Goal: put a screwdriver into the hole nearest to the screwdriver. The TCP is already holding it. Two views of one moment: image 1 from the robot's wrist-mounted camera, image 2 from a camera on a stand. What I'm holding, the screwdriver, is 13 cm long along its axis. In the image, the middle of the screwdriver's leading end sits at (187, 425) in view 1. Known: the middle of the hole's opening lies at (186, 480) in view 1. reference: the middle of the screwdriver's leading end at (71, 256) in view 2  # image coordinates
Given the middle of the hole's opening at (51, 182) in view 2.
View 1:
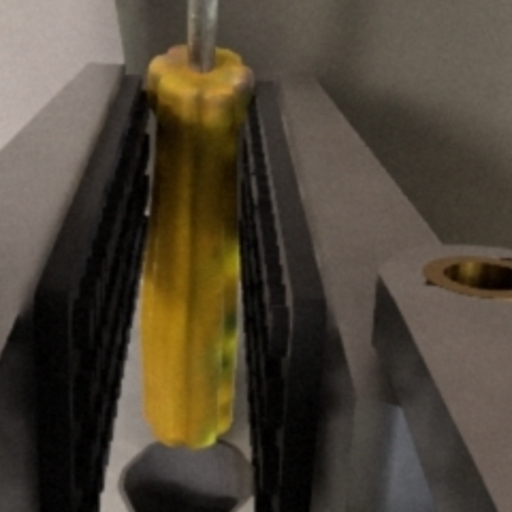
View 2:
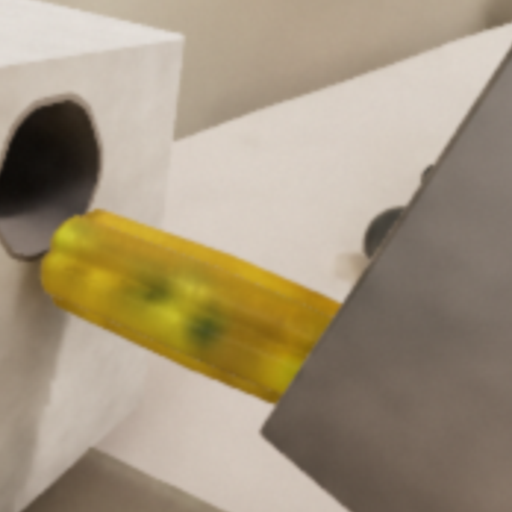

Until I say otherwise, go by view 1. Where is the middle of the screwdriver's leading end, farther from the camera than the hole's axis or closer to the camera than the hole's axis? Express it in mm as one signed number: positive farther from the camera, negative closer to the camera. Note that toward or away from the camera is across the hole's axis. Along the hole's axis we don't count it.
8.6

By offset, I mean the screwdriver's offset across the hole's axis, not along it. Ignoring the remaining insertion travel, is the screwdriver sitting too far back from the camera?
Yes.
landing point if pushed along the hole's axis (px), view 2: (54, 250)
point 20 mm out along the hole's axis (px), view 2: (209, 237)
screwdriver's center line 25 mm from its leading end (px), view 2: (252, 335)
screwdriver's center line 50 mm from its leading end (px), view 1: (197, 126)
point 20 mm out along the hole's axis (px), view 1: (172, 374)
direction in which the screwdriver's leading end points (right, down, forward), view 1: [-0.05, 0.69, 0.72]

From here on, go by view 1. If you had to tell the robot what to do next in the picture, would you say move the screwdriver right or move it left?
I'd say move it left.

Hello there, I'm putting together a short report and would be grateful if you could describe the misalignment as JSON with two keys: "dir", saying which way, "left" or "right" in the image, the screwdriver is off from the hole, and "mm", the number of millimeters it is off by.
{"dir": "right", "mm": 1.2}
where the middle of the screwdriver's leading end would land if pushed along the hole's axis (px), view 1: (189, 437)

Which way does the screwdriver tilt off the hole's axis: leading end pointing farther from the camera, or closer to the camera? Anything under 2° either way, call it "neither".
farther
